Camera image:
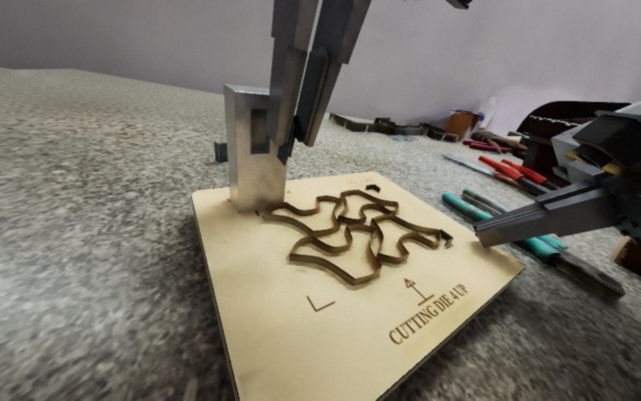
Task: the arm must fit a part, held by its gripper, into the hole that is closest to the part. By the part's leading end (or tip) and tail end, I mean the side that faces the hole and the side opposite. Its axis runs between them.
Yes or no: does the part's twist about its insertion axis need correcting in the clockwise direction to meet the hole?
No
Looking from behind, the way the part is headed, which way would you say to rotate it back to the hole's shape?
Counterclockwise.
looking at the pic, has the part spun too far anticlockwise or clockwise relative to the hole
clockwise
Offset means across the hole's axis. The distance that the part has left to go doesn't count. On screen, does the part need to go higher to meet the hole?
No
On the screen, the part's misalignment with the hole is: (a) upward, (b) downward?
(a) upward
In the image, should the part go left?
Yes
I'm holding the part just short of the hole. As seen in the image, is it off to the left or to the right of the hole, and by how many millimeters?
To the right, 9 mm
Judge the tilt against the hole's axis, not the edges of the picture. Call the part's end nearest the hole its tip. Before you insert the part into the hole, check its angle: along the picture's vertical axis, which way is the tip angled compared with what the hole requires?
Up
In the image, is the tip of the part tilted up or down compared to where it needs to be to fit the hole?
up
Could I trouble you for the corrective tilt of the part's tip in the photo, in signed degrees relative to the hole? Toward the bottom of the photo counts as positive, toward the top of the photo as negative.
+6°
